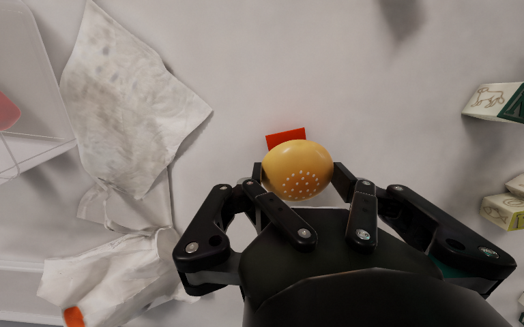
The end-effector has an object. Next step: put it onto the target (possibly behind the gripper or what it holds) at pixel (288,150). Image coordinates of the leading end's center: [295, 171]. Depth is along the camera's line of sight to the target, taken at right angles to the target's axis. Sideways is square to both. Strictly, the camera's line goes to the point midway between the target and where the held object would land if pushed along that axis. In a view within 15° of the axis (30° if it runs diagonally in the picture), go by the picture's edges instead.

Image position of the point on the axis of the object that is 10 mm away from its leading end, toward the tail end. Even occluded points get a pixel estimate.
[297, 178]
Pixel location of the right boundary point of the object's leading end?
[332, 161]
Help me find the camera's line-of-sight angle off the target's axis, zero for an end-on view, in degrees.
20
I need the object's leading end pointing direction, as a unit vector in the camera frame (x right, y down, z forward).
[0.01, -0.56, 0.83]
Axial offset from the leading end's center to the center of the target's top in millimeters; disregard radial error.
Hard to tell from this far: probably 0 to 11 mm. A closer look would help.
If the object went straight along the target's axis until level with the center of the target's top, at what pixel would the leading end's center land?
[294, 168]
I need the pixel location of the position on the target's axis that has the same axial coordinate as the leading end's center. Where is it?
[288, 153]
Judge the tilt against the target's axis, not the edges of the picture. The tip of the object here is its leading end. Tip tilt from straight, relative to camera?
11° toward the camera.
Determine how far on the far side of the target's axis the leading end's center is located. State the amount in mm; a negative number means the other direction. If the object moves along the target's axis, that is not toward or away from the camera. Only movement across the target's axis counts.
21.6
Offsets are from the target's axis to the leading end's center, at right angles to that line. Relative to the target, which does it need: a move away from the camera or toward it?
toward
